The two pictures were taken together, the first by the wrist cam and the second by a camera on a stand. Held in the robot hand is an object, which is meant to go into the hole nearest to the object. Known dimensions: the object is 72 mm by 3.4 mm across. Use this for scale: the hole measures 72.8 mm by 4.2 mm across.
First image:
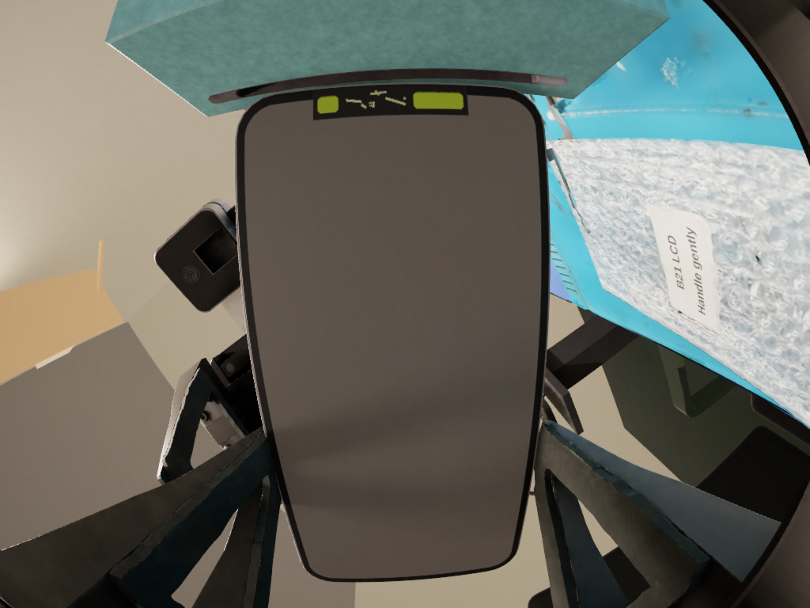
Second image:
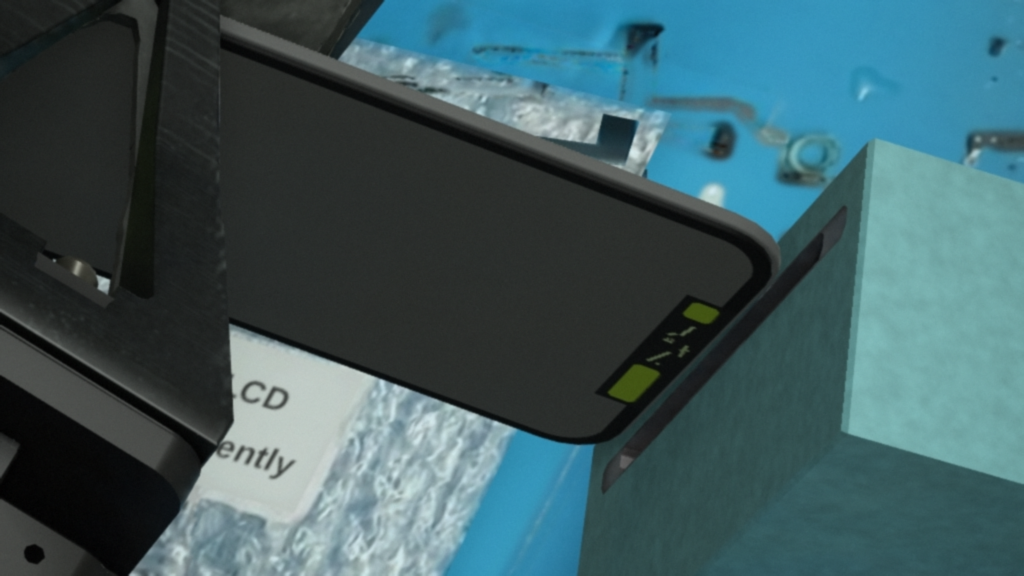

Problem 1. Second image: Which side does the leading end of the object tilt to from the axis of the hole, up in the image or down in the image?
down
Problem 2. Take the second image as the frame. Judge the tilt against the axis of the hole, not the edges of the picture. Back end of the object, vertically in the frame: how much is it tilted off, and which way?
4°, up
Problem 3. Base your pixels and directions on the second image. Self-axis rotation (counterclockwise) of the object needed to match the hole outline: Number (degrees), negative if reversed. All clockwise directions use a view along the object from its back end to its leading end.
1
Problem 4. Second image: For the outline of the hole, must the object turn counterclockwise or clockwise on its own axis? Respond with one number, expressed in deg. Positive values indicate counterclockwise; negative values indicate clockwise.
1
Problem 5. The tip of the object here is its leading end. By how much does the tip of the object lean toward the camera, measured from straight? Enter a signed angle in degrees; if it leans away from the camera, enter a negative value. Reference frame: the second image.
2°
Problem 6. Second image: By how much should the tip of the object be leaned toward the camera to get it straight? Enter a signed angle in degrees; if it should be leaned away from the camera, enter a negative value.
-2°
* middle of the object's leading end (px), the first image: (389, 83)
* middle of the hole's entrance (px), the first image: (387, 74)
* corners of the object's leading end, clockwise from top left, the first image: (253, 94), (523, 86), (518, 91), (258, 99)
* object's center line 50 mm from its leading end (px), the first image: (398, 302)
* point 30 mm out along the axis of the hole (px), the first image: (394, 198)
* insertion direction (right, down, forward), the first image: [-0.05, -0.99, -0.11]
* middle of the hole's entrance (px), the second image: (716, 358)
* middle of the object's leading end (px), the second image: (697, 355)
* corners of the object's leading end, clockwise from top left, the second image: (791, 251), (787, 273), (612, 450), (617, 430)
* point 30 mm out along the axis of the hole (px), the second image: (513, 300)
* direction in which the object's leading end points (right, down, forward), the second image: [0.92, 0.34, 0.21]
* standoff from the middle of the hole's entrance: 3 mm
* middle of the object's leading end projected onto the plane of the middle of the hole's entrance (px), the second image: (715, 360)
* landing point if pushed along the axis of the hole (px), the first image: (389, 74)
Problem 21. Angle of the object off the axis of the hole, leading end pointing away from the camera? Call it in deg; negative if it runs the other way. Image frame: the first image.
-4
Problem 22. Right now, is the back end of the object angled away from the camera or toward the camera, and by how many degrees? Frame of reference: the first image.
Away from the camera, 4 degrees
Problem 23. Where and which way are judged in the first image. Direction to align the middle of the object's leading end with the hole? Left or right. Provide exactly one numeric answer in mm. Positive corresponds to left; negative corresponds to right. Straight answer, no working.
0
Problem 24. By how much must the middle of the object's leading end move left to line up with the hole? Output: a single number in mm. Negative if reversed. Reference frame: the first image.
0
